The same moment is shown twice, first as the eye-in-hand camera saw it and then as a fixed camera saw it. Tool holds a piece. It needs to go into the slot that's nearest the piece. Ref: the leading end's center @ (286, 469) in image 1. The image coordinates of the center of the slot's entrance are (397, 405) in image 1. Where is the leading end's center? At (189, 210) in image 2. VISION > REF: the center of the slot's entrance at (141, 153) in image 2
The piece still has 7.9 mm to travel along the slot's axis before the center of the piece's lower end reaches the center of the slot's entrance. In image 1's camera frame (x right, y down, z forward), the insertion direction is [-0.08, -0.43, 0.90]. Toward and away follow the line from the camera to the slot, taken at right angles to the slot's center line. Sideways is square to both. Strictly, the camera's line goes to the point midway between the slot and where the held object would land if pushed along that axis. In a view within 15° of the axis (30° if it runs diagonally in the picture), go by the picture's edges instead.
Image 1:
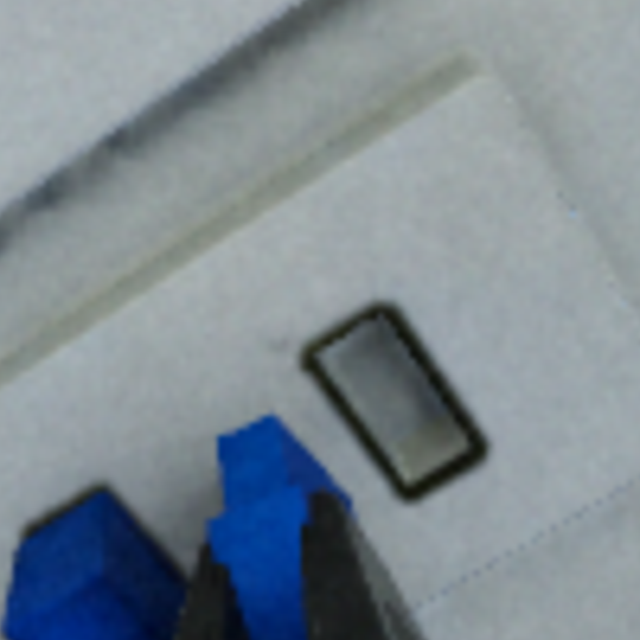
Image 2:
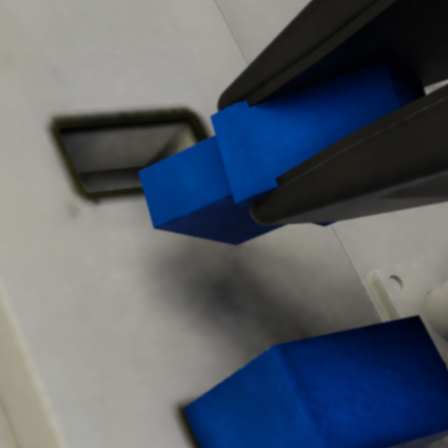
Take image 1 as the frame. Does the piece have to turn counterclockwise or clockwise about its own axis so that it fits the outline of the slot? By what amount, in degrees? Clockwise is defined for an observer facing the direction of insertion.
Counterclockwise, 3°
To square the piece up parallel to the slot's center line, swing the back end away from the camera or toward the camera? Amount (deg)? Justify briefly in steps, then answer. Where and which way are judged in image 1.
If it were straight, the piece would be seen about 30° from end-on
It's seen about 53° from end-on
Its back end leans 53 - 30 = 23° away from the camera, so its leading end points toward the camera
Final answer: Toward, 23°
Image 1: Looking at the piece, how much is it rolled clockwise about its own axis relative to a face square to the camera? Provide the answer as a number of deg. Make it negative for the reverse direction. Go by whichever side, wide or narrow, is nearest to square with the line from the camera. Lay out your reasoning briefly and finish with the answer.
Across its leading end, its midline runs from (258, 481) to (314, 456)
Square to the camera, that would run from (255, 475) to (317, 463)
So it's rolled about 20° counterclockwise
Final answer: -20
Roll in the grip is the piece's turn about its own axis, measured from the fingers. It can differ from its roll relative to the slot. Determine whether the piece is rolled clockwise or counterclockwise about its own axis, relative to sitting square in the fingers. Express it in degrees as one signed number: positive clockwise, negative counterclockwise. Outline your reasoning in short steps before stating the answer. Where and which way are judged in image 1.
Across its leading end, its midline runs from (258, 481) to (314, 456)
Square in the fingers, that would run from (258, 482) to (314, 456)
So it's rolled about 1° clockwise
Final answer: 1
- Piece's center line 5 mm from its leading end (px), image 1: (294, 509)
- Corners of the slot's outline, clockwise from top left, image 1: (312, 356), (383, 311), (477, 452), (410, 492)
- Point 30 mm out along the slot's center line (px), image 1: (463, 564)
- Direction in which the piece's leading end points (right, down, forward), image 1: [-0.15, -0.74, 0.65]
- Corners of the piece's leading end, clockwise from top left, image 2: (136, 171), (221, 193), (237, 245), (153, 229)
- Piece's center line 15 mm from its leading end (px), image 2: (315, 153)
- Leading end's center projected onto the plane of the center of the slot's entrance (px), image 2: (151, 246)
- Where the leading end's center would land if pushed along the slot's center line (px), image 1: (278, 433)
